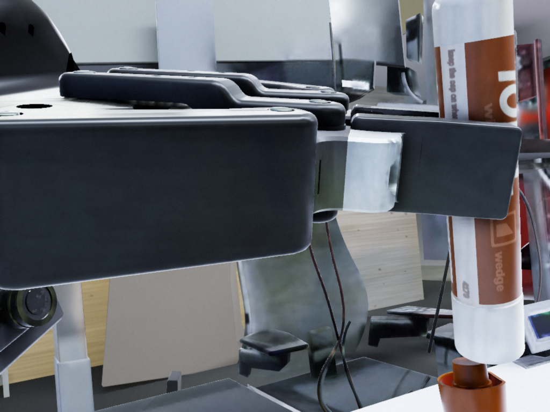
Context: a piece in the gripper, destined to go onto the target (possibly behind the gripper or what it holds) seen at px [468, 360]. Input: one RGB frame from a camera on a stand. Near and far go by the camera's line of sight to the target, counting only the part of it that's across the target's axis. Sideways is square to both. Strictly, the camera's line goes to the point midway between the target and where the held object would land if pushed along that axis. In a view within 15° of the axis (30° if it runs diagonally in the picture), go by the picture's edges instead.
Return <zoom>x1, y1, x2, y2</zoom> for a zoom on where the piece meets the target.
<zoom>360, 220, 550, 410</zoom>
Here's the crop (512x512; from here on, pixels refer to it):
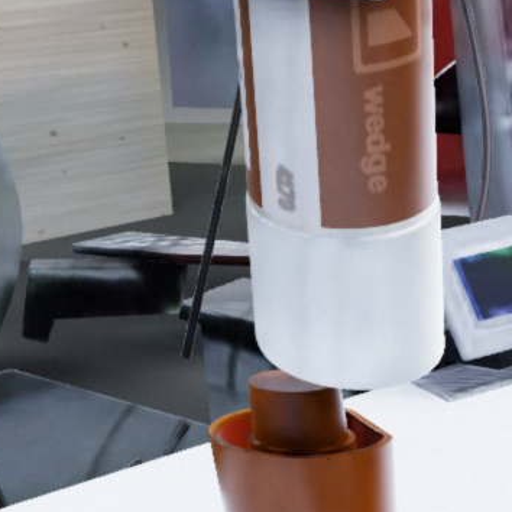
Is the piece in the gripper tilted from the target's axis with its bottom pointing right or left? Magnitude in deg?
3° left
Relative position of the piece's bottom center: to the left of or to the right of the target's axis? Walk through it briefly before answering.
Bottom at (347, 340), target at (293, 380)
Gap along the axis ≈ 5.1 mm
Pushed straight on, it lands at (353, 390)
Its miss has a component of 59.3 px right
Scale that way ≈ 10.24 px/mm
Offset = 59.3 / 10.24 = 5.8 mm
So: Right
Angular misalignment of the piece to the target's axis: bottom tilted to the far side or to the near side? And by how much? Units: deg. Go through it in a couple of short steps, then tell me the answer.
If it were straight, the piece would be seen about 76° from end-on
It's seen about 58° from end-on
Its tail end leans 76 - 58 = 18° to the near side, so its bottom points to the far side
So: 18° to the far side
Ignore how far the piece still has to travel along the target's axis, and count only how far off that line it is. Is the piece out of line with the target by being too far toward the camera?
Yes
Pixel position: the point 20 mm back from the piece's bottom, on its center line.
(338, 163)
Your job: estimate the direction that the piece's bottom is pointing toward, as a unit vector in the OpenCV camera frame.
[0.16, 0.95, 0.27]
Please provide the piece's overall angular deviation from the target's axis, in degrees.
19
